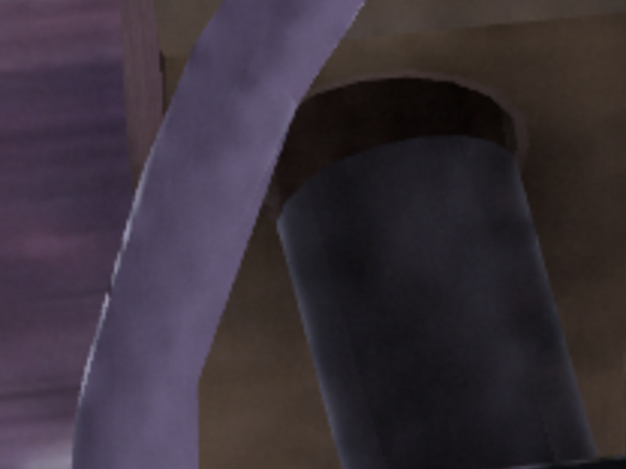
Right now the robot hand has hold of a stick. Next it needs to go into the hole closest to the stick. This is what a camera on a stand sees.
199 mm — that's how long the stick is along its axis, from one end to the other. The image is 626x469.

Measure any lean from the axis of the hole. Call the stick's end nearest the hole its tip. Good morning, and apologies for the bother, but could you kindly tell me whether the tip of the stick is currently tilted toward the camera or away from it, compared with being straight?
Toward

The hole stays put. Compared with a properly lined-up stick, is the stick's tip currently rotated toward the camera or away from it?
The tip is rotated 8.2° toward the camera.

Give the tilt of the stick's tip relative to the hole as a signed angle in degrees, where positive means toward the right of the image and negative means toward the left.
-6.9°

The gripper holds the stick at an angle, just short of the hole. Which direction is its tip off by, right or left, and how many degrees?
Left, 6.9 degrees

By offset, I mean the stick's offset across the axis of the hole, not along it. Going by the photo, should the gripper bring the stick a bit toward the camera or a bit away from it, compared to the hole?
A bit away from the camera, 1.5 mm.

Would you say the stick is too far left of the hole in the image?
No

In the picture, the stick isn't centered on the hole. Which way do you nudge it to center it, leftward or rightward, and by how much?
Leftward, 0.6 mm

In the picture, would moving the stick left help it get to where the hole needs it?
Yes
